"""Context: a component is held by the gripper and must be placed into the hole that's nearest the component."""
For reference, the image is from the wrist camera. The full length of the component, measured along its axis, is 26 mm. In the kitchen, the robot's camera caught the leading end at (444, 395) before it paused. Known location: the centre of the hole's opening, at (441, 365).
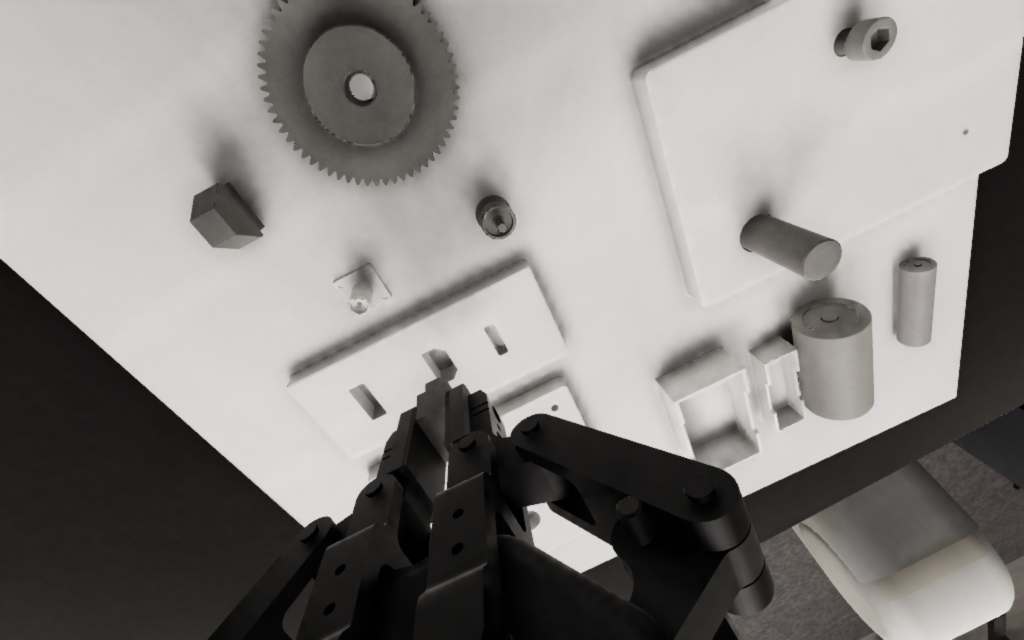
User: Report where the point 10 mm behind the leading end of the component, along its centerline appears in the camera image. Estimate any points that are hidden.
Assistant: (445, 409)
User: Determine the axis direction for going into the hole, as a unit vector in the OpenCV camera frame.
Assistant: [-0.19, -0.45, 0.87]
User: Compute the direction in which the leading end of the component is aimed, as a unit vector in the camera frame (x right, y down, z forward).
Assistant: [-0.16, -0.38, 0.91]
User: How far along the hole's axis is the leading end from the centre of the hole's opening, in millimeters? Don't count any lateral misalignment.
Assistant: 24.7 mm
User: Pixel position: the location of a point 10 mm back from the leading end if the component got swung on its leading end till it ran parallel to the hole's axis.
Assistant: (446, 410)
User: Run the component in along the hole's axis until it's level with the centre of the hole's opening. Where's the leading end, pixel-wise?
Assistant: (441, 362)
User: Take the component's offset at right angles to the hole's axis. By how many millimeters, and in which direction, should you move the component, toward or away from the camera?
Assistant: 1.7 mm away from the camera
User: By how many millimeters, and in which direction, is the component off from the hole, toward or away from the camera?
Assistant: 1.7 mm toward the camera
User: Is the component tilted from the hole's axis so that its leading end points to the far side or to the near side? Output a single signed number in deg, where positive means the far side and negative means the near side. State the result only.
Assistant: +5
